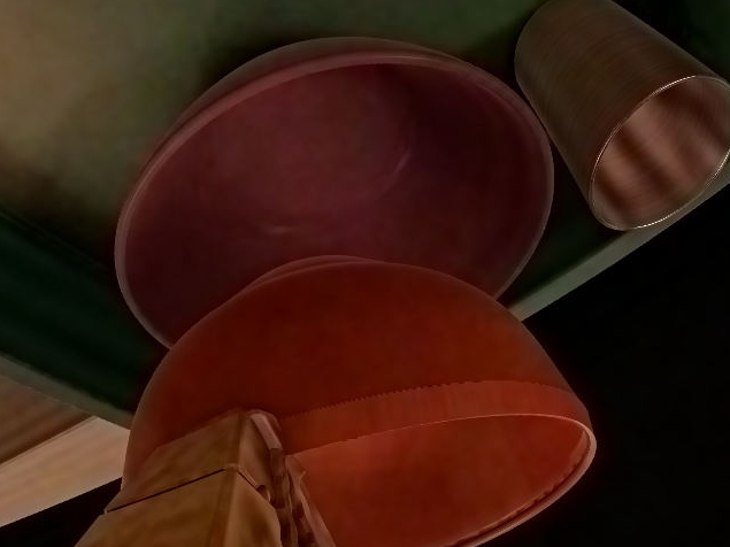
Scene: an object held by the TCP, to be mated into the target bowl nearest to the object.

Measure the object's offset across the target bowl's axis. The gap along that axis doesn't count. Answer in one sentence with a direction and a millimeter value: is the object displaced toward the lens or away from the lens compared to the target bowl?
It is displaced 17.8 mm away from the lens.

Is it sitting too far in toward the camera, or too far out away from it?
Too far out away from it

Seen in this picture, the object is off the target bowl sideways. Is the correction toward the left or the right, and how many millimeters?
Toward the right, 16.0 mm

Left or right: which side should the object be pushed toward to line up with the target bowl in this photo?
right

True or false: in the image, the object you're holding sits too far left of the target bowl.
True
